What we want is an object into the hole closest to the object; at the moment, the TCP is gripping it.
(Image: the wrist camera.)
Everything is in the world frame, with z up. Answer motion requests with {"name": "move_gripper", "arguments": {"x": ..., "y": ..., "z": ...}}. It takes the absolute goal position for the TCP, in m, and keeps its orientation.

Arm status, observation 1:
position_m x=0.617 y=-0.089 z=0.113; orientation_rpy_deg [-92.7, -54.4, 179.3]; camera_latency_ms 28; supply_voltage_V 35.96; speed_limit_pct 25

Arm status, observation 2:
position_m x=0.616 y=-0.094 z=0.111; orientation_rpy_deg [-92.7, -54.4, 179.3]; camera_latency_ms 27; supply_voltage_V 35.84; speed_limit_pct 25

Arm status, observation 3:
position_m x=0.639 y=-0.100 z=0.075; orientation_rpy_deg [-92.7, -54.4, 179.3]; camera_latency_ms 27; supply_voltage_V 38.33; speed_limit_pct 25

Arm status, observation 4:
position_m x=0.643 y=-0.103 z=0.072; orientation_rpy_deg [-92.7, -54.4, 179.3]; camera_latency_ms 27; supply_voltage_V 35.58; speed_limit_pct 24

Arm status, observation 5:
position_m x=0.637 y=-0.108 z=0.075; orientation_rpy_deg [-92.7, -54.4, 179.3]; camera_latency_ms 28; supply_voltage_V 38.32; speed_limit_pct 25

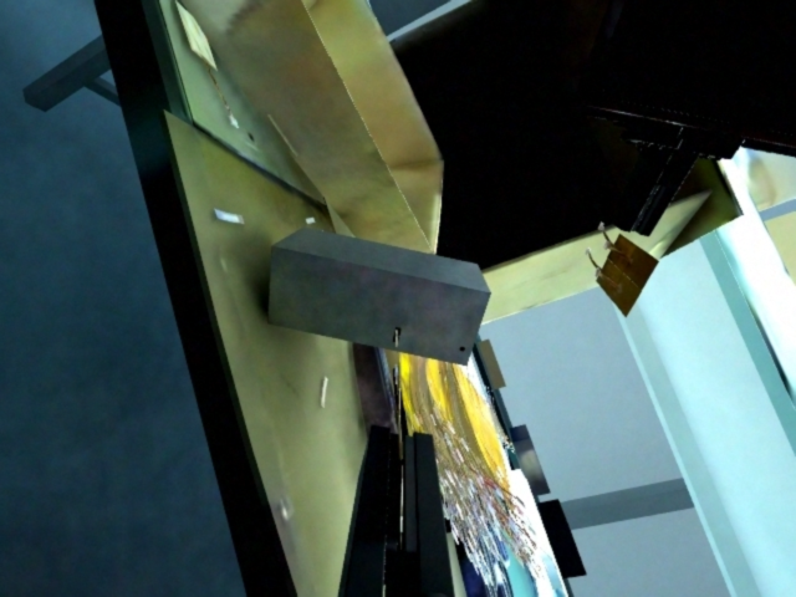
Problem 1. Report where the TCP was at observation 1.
x=0.617 y=-0.089 z=0.113
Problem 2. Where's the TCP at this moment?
x=0.637 y=-0.108 z=0.075
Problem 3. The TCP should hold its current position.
{"name": "move_gripper", "arguments": {"x": 0.637, "y": -0.108, "z": 0.075}}
